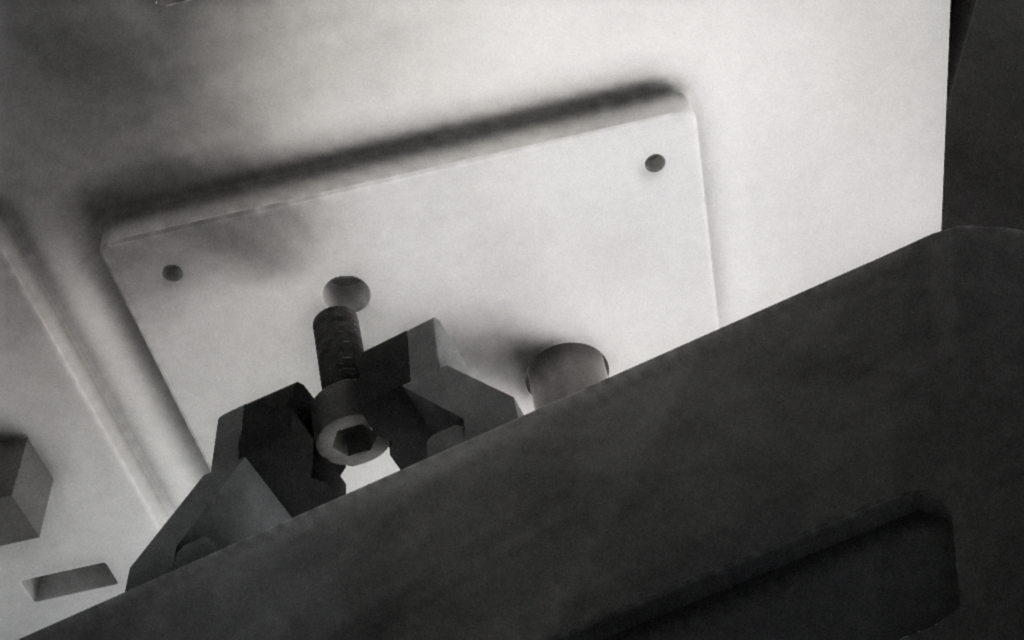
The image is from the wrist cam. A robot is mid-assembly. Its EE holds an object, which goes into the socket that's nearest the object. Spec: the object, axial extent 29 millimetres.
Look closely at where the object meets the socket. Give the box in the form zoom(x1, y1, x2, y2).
zoom(210, 200, 500, 490)
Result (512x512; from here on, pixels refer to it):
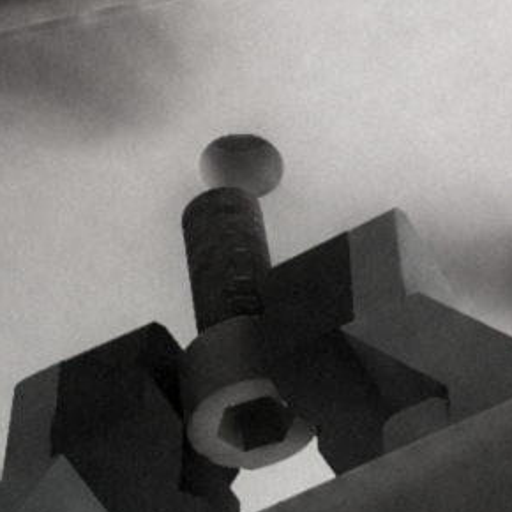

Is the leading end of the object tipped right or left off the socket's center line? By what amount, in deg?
left, 6°

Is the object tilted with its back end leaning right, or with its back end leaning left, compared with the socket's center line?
right

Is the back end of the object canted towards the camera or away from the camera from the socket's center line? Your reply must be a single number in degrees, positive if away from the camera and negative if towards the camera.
5

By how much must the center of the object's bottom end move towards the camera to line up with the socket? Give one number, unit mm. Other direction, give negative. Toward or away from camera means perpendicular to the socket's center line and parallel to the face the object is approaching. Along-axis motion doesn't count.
-3.7

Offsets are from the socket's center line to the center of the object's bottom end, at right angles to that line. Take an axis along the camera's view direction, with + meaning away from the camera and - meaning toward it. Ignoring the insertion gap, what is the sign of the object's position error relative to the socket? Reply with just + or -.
-

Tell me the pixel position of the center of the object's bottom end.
[221, 215]

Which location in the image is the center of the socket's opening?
[240, 168]

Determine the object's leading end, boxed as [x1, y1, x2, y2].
[180, 185, 261, 243]

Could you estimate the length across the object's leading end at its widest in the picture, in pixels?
81 px

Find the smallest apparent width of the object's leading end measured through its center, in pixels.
58 px

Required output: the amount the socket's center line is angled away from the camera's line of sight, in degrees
37°

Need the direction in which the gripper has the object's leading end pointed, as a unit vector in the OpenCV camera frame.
[-0.21, -0.68, 0.70]

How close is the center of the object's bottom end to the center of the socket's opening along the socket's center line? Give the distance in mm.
12.8 mm

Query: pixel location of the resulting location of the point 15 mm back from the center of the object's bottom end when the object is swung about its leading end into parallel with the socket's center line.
[222, 311]

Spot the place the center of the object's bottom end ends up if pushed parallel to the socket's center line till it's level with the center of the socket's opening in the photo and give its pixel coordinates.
[220, 140]
